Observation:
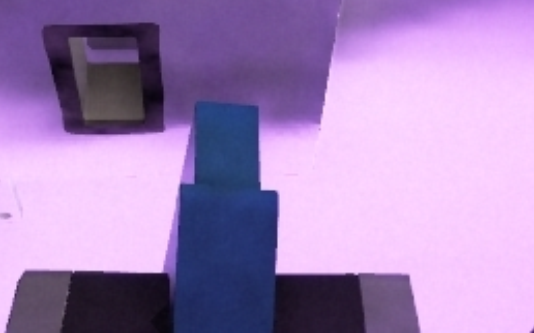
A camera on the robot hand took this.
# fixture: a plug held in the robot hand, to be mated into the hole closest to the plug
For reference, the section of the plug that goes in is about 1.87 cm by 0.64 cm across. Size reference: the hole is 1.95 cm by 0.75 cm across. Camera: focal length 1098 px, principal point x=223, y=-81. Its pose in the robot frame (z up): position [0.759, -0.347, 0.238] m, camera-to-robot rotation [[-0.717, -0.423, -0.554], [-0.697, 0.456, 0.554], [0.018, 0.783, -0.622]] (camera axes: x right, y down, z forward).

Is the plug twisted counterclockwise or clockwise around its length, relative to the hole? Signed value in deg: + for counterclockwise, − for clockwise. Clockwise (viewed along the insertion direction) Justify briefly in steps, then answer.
Across its leading end, its midline runs from x=185, y=153 to x=244, y=158
Matched to the hole, that would run from x=185, y=155 to x=244, y=156
So it's rolled about 8° clockwise
So: -8

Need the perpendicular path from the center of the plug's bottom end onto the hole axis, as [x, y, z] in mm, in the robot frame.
[8.7, 8.0, 0.0]

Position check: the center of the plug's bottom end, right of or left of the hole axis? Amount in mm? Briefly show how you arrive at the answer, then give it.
Leading end at x=215, y=156, hole at x=108, y=83
Gap along the axis ≈ 8.9 mm
Pushed straight in, it lands at x=214, y=83
Its miss has a component of 105.7 px right
Scale that way ≈ 8.96 px/mm
Offset = 105.7 / 8.96 = 11.8 mm
So: 11.8 mm right

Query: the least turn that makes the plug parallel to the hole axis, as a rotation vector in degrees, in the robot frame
[-5, -7, 0]

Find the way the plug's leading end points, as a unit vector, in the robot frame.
[-0.11, 0.09, -0.99]

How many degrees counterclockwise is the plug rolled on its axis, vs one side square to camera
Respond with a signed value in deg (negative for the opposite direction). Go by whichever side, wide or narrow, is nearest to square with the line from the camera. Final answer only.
-7

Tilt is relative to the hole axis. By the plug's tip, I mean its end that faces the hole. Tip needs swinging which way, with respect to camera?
Toward the camera.

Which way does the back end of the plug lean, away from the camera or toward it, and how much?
Toward the camera, 8 degrees.

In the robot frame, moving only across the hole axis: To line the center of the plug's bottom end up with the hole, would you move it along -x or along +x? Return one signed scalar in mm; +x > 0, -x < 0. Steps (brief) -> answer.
Move right ≈ -11.8 mm, along [-0.75, -0.66, 0.00]
Move farther from the camera ≈ 0.3 mm, along [-0.66, 0.75, 0.00]
x: -11.8 × -0.75 + 0.3 × -0.66 = 8.7 mm
So: 8.7

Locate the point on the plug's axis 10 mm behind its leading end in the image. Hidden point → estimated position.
x=214, y=240

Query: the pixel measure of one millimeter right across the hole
9.0

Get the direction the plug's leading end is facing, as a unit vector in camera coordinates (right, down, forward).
[0.00, -0.69, 0.73]

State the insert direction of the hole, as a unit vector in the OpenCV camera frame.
[-0.02, -0.78, 0.62]

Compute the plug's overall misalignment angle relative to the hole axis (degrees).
8
